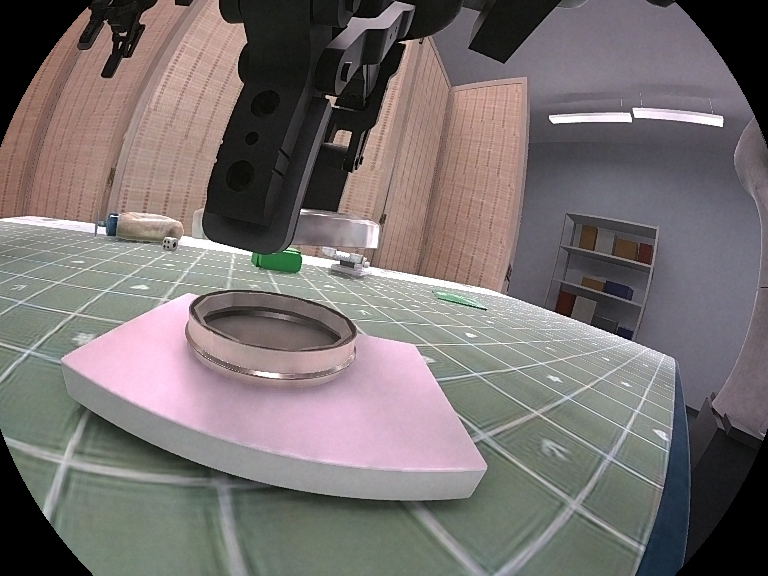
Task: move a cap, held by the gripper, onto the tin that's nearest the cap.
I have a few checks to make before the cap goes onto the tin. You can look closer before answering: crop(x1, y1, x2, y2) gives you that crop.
crop(110, 180, 410, 480)
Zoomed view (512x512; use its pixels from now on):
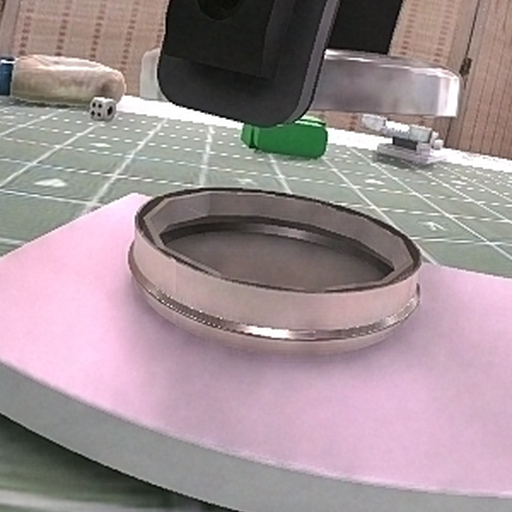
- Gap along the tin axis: 27.1 mm
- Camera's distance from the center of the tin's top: 10.7 cm
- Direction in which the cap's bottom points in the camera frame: [-0.10, 0.98, 0.17]
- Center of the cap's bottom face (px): (299, 103)
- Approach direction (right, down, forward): [-0.23, 0.96, 0.15]
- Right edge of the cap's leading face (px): (450, 114)
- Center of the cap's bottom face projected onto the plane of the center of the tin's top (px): (278, 226)
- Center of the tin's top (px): (280, 227)
